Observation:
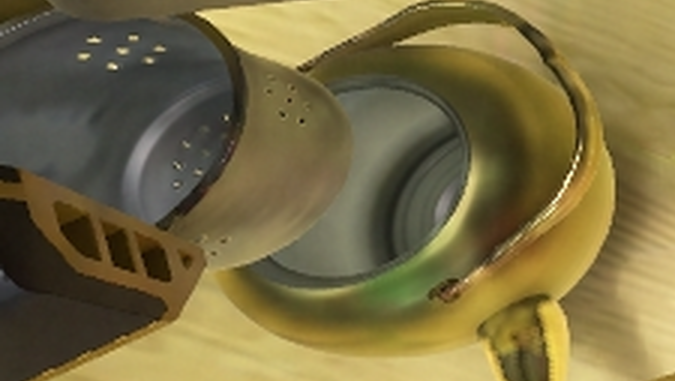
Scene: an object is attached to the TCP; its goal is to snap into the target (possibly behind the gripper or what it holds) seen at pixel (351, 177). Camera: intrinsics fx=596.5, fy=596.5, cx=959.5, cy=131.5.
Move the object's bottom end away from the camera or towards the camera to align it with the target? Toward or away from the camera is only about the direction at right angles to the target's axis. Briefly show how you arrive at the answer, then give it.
Leading end at [246, 167], target at [351, 177]
Gap along the axis ≈ 31.1 mm
Pushed straight in, it lands at [333, 185]
Its miss has a component of 12.9 px away from the camera
Scale that way ≈ 2.86 px/mm
Offset = 12.9 / 2.86 = 4.5 mm
Answer: Towards
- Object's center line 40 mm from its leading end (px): [83, 133]
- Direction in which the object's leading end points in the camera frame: [-0.12, 0.27, 0.96]
